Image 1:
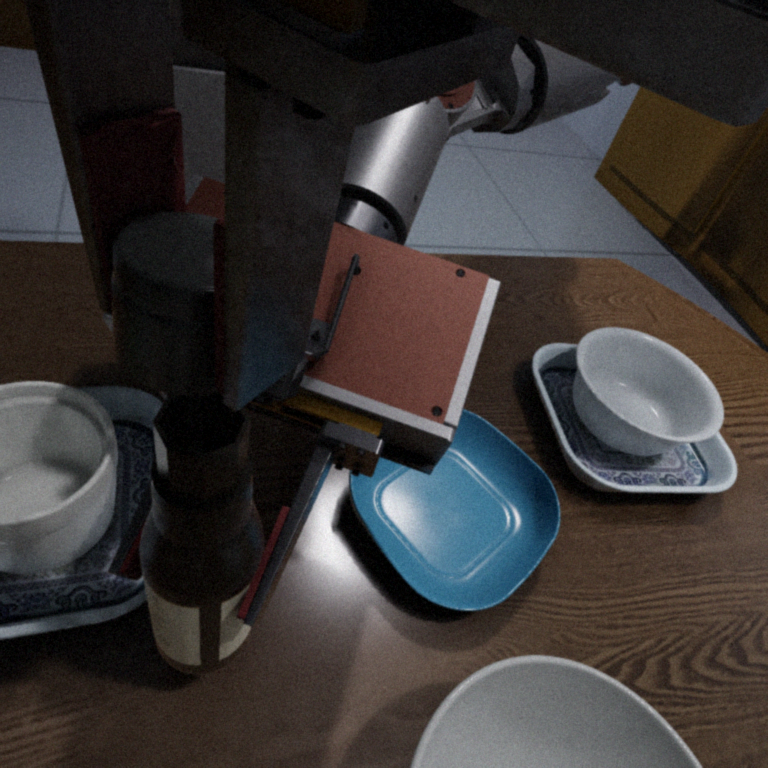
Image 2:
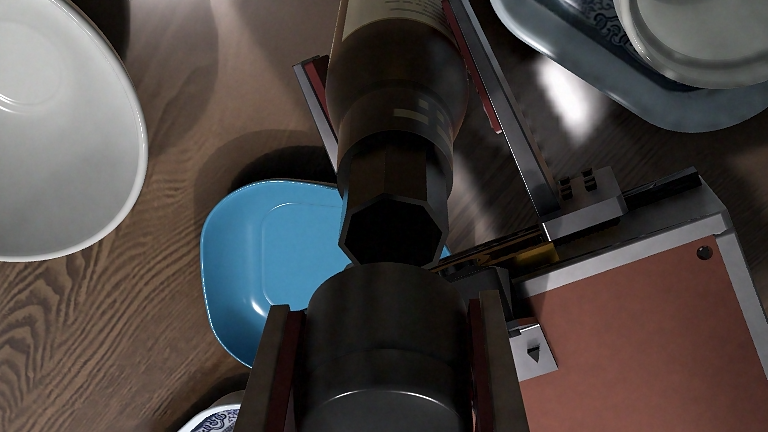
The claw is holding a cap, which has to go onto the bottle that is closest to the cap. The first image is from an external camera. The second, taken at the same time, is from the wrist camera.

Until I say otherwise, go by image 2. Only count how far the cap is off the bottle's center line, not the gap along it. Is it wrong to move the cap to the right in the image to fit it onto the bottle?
No

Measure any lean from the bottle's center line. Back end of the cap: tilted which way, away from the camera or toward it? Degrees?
Away from the camera, 6°

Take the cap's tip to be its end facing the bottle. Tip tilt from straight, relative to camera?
6° toward the camera.

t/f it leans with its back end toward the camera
false

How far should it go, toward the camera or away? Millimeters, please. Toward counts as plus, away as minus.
-4 mm
